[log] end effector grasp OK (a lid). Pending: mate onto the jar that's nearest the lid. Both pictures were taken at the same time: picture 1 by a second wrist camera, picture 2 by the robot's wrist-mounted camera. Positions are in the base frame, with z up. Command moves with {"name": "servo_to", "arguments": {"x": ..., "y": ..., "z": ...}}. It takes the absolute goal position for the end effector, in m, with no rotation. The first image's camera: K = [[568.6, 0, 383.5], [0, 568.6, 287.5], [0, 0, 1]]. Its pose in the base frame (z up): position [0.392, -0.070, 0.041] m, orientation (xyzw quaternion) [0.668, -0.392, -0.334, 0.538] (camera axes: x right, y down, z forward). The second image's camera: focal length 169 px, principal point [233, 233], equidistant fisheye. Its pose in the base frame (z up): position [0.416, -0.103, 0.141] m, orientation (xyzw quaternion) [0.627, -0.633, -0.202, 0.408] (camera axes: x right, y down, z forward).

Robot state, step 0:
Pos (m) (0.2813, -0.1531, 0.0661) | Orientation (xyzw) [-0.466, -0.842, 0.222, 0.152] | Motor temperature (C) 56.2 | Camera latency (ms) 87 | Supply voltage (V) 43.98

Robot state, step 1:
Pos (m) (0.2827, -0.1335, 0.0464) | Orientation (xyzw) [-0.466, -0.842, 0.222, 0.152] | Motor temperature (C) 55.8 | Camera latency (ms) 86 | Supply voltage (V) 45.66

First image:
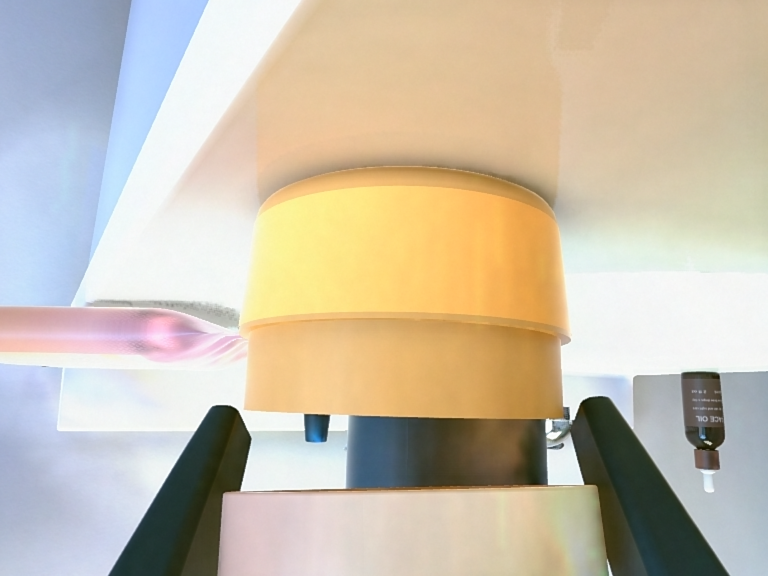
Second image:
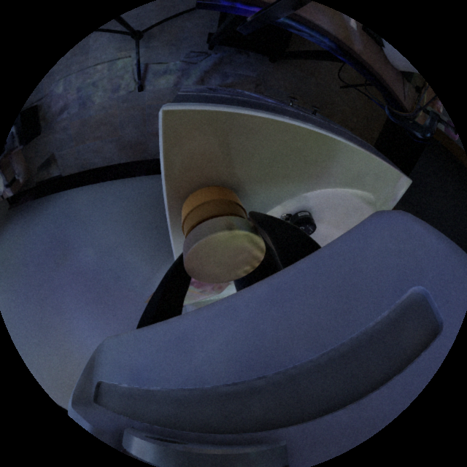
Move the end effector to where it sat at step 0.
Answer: {"name": "servo_to", "arguments": {"x": 0.2813, "y": -0.1531, "z": 0.0661}}
